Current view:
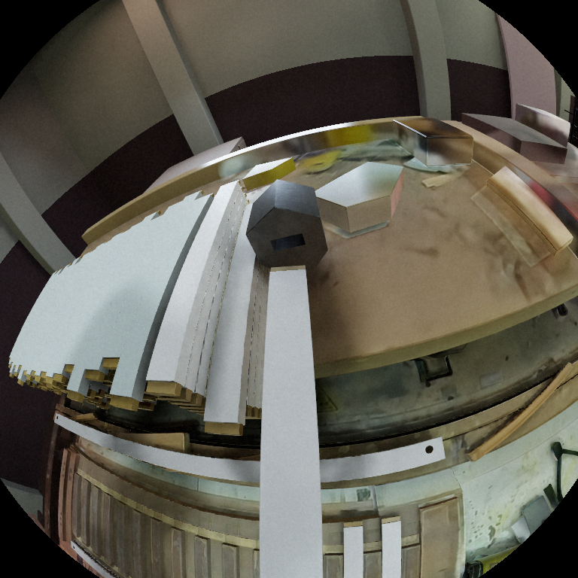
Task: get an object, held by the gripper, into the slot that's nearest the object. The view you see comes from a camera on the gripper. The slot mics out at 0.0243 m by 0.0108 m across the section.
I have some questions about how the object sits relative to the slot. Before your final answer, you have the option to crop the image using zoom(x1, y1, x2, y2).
zoom(170, 210, 350, 390)
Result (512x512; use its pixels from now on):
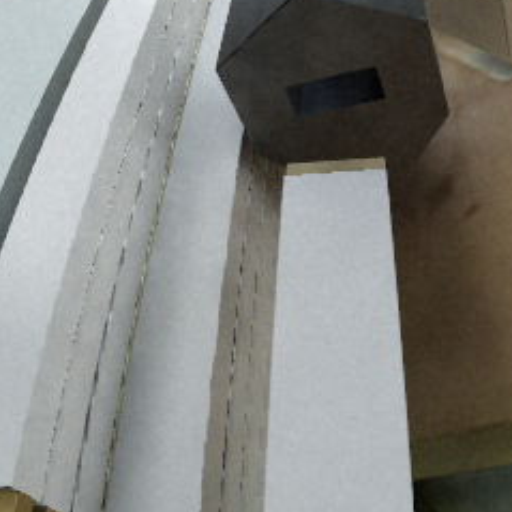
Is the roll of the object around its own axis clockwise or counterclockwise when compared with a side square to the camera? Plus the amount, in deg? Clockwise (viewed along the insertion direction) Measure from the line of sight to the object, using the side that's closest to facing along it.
Counterclockwise, 4°
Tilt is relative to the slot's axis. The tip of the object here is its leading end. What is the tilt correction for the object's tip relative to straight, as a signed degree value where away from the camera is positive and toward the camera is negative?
-3°
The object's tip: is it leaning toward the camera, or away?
away
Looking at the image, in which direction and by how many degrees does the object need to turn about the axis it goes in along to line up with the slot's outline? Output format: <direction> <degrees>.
counterclockwise 11
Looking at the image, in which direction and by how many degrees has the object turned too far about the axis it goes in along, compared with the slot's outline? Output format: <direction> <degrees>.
clockwise 11
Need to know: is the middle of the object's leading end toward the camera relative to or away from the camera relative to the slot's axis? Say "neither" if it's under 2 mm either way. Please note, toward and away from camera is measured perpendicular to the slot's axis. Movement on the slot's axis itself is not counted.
neither
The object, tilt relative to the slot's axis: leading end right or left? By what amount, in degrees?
0°
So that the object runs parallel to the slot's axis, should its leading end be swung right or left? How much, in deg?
0°
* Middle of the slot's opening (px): [335, 92]
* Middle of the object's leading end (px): [336, 167]
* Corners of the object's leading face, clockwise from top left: [286, 163], [384, 156], [385, 172], [288, 178]
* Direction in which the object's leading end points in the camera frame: [-0.01, -0.72, 0.70]
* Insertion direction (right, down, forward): [-0.01, -0.76, 0.65]
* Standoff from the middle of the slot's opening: 28 mm
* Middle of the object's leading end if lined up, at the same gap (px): [335, 167]
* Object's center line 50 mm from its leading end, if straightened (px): [336, 359]
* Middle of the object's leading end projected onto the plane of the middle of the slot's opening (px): [335, 93]
